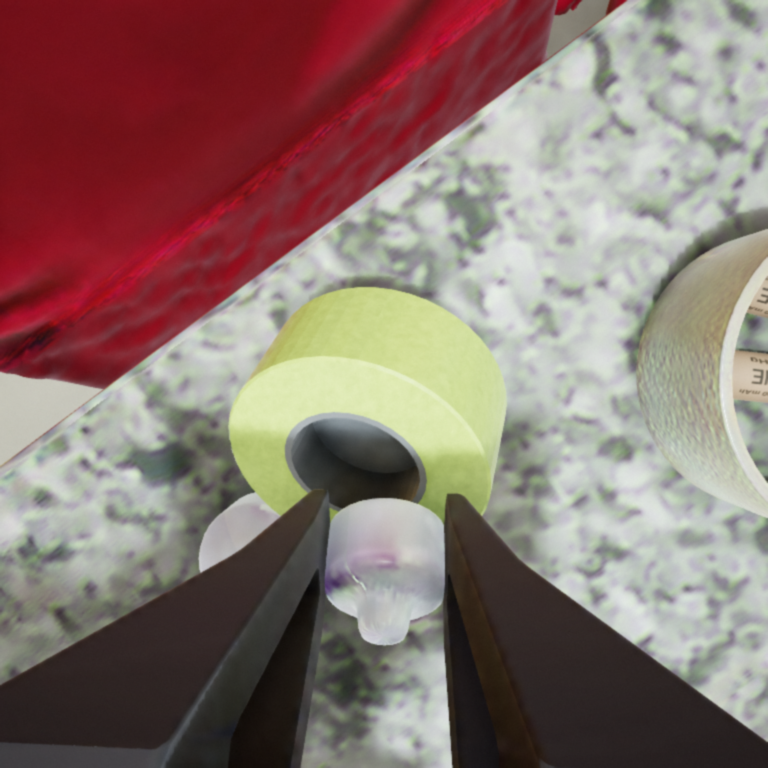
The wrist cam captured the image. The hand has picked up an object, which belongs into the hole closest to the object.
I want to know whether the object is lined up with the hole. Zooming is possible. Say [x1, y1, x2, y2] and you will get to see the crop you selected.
[250, 360, 630, 740]
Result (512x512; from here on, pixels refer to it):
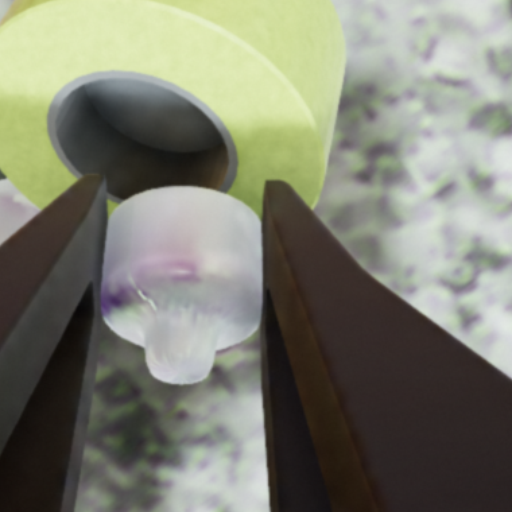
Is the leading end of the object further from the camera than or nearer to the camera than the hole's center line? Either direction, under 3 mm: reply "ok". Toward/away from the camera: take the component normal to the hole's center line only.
ok
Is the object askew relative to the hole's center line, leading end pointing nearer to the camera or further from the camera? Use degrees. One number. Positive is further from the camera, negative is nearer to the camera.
-1
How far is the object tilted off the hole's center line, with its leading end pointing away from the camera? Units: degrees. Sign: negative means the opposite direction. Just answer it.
-1
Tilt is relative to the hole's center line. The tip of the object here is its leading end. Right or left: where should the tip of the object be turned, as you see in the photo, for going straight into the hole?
right
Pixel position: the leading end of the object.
[185, 231]
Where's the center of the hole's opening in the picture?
[140, 146]
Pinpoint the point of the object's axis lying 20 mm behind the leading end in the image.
[179, 365]
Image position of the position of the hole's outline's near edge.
[160, 85]
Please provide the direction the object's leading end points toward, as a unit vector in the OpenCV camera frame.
[0.04, -0.69, 0.73]
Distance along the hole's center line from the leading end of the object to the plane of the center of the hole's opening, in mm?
11.6 mm
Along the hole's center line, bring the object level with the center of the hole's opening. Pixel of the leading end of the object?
[204, 172]
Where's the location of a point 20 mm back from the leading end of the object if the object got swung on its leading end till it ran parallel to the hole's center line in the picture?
[144, 355]
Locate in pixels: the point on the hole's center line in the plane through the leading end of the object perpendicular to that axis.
[117, 204]
